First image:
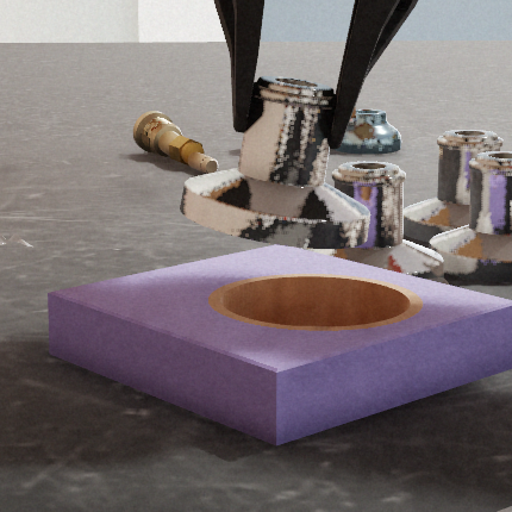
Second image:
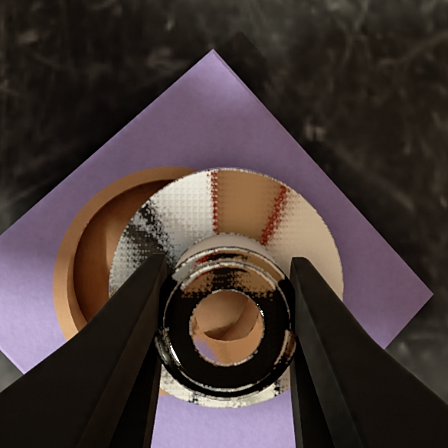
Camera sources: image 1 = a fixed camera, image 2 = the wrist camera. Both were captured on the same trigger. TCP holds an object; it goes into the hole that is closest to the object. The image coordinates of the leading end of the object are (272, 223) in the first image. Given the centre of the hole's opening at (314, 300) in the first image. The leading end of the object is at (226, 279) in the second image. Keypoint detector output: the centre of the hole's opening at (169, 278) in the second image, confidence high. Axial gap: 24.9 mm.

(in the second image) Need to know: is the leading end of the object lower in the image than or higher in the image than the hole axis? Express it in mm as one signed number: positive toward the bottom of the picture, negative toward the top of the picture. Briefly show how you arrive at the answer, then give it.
Leading end at (226, 279), hole at (169, 278)
Gap along the axis ≈ 24.9 mm
Pushed straight in, it lands at (213, 262)
Its miss has a component of 14.1 px toward the top of the picture
Scale that way ≈ 3.49 px/mm
Offset = 14.1 / 3.49 = 4.0 mm
So: -4.0

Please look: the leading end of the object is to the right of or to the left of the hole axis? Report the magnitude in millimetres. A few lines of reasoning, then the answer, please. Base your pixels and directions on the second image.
Leading end at (226, 279), hole at (169, 278)
Gap along the axis ≈ 24.9 mm
Pushed straight in, it lands at (213, 262)
Its miss has a component of 43.6 px right
Scale that way ≈ 3.42 px/mm
Offset = 43.6 / 3.42 = 12.7 mm
So: 12.7 mm right

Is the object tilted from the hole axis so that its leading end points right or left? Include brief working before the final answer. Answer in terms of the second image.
Leading end at (226, 279)
30 mm back along its center line: (226, 309)
If it were straight, that would be at (250, 308)
The difference has a component of 23.9 px left
At about 4.92 px/mm, that's 23.9 / 4.92 = 4.9 mm
Its back end leans asin(4.9 / 30) = 9° that way, so its leading end points right
So: right
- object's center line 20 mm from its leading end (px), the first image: (283, 158)
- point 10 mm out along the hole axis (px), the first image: (314, 268)
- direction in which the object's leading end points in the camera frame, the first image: [-0.15, 0.97, 0.19]
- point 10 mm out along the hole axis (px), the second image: (171, 285)
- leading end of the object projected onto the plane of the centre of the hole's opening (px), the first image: (272, 303)

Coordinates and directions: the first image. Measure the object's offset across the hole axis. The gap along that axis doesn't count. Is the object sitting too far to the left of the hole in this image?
Yes

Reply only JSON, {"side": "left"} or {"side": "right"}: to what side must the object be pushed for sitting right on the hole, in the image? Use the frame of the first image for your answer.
{"side": "right"}
